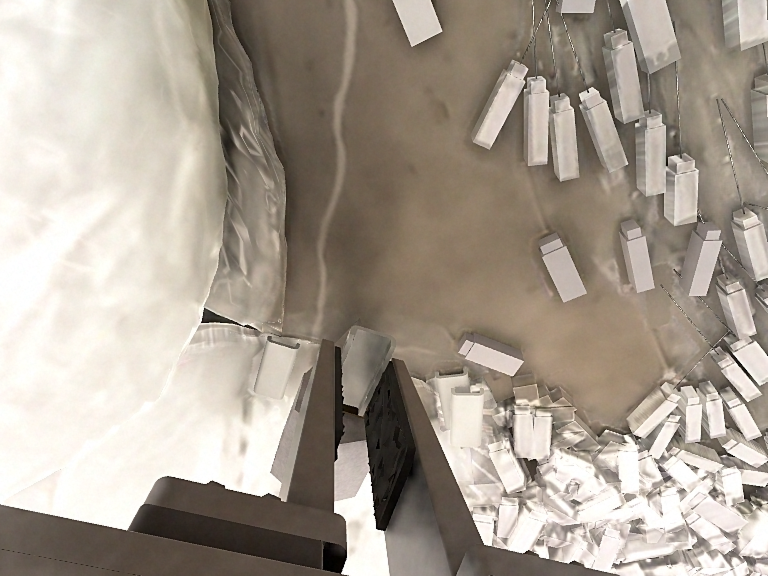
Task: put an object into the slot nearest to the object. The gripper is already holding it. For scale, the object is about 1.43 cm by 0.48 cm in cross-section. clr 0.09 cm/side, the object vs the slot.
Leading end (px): x=342, y=405
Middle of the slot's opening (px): x=344, y=403
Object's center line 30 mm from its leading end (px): x=371, y=339
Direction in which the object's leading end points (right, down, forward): [-0.33, 0.78, 0.53]
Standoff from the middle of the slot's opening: 0.3 cm
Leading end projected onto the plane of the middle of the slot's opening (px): x=340, y=411

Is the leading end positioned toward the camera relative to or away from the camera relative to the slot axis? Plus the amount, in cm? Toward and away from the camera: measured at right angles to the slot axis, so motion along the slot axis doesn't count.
Toward, 0.4 cm

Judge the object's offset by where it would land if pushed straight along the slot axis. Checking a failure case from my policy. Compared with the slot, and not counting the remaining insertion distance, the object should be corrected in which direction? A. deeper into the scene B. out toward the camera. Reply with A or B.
A

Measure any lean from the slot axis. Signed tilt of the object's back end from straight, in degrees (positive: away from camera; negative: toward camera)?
-2°

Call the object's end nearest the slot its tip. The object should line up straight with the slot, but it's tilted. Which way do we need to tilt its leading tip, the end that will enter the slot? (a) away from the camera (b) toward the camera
b

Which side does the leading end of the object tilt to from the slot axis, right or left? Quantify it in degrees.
0 deg

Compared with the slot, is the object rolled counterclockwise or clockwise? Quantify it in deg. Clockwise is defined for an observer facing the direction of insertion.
Counterclockwise, 3 deg

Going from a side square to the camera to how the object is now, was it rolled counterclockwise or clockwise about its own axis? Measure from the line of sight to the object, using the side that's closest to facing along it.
Counterclockwise
